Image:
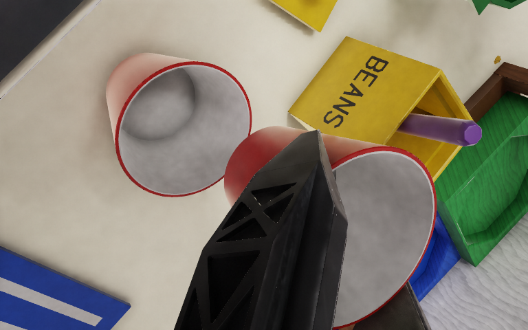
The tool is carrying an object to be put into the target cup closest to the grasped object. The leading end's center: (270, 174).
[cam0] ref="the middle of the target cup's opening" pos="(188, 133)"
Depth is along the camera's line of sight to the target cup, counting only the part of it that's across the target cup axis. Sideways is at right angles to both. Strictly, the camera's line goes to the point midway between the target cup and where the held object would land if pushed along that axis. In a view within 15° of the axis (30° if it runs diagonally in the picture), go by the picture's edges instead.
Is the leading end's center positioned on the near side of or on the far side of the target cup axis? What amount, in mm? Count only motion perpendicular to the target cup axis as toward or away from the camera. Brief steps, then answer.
Leading end at (270, 174), target cup at (188, 133)
Gap along the axis ≈ 29.6 mm
Pushed straight in, it lands at (231, 140)
Its miss has a component of 36.4 px to the far side
Scale that way ≈ 2.17 px/mm
Offset = 36.4 / 2.17 = 16.8 mm
Answer: Far side, 16.8 mm
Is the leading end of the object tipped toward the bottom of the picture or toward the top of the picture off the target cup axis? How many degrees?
Down, 1 degree
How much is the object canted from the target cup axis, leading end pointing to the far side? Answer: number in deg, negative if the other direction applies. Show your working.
Leading end at (270, 174)
50 mm back along its center line: (360, 244)
If it were straight, that would be at (366, 256)
The difference has a component of 11.3 px to the near side
At about 2.14 px/mm, that's 11.3 / 2.14 = 5.3 mm
Its tail end leans asin(5.3 / 50) = 6° that way, so its leading end points to the far side
Answer: +6
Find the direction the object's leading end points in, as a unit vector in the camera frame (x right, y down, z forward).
[-0.46, -0.35, 0.81]
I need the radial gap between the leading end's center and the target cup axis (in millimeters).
18.9 mm
